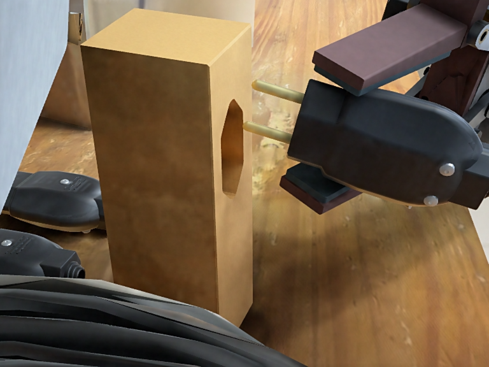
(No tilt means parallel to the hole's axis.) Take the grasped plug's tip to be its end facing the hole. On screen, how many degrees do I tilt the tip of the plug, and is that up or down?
7.0°, down

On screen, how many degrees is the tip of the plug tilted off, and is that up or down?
7.0°, up

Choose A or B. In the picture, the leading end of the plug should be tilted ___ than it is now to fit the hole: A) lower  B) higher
A

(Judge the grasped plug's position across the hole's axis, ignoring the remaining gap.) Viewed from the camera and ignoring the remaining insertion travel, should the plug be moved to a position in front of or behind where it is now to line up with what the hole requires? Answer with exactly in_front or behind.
behind

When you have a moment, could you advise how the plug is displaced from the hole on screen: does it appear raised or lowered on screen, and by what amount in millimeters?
Raised, 17.4 mm

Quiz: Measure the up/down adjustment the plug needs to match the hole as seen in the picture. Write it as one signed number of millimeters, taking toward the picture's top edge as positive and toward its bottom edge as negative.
-17.4 mm

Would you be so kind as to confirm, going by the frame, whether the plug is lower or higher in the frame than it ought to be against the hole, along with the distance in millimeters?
Higher, 17.4 mm

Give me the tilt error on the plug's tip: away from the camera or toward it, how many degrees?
Toward the camera, 13.4°

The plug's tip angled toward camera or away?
toward
